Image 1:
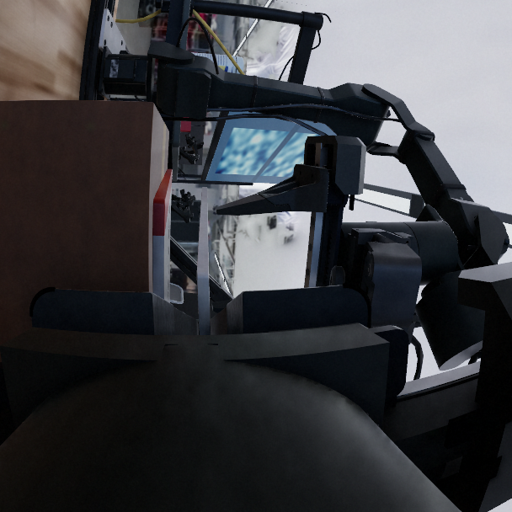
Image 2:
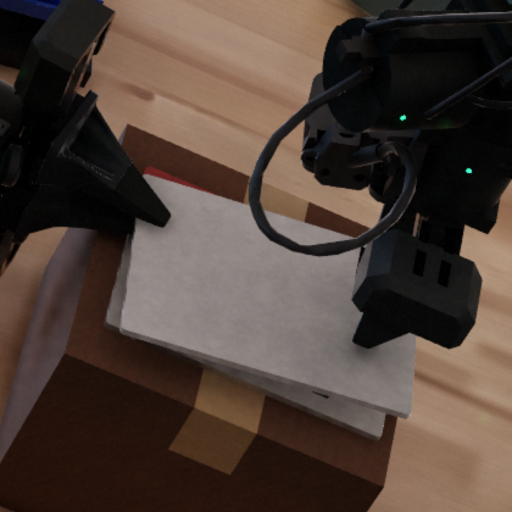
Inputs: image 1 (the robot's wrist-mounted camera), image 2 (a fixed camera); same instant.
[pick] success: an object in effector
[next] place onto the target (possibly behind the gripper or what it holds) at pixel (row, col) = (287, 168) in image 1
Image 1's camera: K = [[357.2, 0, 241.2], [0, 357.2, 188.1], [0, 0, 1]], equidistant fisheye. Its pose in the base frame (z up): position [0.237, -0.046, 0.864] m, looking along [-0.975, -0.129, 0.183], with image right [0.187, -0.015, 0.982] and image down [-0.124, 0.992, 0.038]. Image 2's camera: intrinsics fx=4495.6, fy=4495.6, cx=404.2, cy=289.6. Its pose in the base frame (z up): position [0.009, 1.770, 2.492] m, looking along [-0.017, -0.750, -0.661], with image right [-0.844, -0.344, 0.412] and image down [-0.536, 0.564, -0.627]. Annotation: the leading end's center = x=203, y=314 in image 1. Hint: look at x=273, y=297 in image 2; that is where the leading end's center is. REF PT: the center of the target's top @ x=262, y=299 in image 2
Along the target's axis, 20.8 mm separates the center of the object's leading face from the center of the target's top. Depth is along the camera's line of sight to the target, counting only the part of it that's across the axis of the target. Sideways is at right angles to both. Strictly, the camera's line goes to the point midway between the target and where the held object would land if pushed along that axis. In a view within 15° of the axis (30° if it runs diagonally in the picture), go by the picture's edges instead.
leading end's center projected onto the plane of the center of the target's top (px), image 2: x=257, y=322
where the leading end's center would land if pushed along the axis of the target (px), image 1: x=168, y=314
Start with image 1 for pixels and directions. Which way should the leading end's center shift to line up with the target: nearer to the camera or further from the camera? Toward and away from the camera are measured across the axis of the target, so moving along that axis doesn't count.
nearer
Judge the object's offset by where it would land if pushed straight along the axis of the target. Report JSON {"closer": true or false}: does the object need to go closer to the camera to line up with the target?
{"closer": true}
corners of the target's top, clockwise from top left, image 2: x=147, y=163, x=413, y=278, x=381, y=439, x=104, y=322
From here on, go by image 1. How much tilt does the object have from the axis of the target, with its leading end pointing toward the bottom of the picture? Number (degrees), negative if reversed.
1
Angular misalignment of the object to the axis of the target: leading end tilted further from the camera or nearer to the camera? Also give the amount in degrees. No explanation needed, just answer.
further, 6°
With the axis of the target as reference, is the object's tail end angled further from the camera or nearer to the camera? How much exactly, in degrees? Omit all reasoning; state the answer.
nearer, 6°
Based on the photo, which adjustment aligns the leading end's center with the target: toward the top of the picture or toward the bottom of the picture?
up
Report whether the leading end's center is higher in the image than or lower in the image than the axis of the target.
lower
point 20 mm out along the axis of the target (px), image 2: x=277, y=276
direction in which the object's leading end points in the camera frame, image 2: [-0.34, 0.69, 0.63]
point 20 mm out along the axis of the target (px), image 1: x=202, y=287
